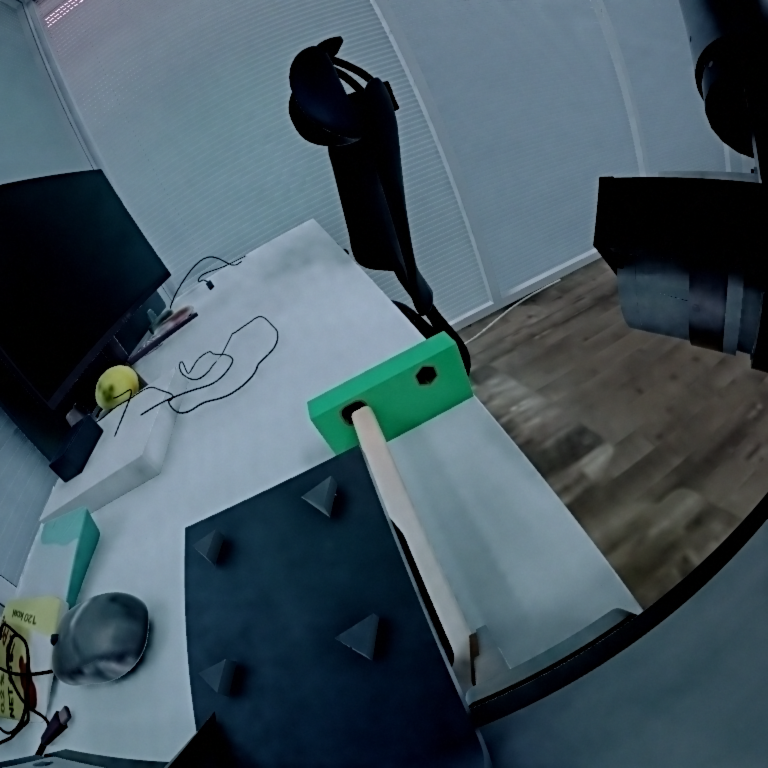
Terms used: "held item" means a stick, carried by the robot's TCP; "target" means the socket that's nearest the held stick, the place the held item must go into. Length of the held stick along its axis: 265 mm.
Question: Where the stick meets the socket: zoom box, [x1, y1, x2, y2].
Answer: [320, 370, 420, 470]
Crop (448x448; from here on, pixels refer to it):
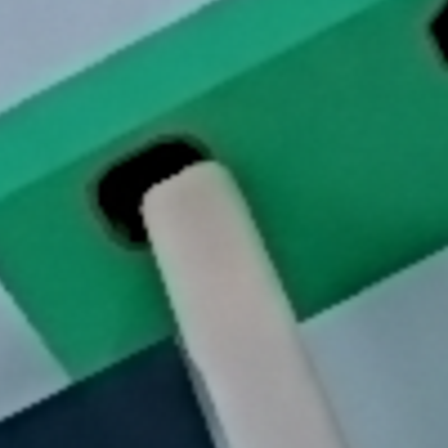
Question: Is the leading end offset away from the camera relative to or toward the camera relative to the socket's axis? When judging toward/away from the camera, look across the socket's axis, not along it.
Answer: Away
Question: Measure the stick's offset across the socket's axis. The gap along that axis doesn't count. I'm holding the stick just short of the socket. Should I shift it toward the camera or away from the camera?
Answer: I should shift it toward the camera.
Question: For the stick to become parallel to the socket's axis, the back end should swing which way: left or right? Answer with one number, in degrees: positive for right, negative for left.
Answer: +0.2
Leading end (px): (192, 204)
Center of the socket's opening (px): (157, 192)
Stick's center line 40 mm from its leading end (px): (266, 398)
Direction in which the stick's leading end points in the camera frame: [-0.26, -0.50, 0.83]
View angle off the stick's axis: 37.4°
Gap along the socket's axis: 1.8 mm
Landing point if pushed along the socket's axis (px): (189, 197)
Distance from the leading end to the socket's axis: 4.7 mm
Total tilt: 0.7°
